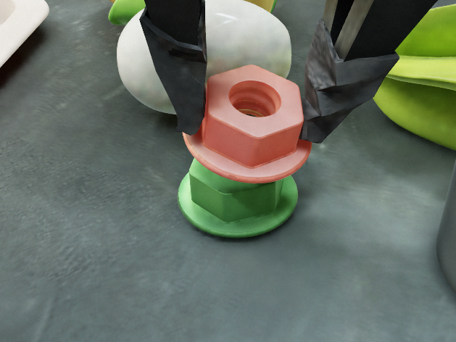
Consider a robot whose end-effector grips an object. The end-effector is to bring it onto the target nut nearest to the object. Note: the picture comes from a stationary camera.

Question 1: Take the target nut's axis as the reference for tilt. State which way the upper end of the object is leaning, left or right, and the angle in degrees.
Right, 10 degrees
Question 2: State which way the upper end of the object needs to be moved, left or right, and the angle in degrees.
Left, 10 degrees
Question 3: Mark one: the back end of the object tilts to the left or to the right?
right
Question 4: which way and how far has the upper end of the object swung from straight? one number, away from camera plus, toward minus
-10°
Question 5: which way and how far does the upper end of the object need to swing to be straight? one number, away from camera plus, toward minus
+10°
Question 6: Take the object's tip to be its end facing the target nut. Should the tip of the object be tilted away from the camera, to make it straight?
No
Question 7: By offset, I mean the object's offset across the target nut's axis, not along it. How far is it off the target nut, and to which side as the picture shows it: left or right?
3 mm to the right
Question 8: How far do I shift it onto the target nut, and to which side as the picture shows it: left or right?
3 mm to the left
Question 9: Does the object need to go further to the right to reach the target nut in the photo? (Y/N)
N
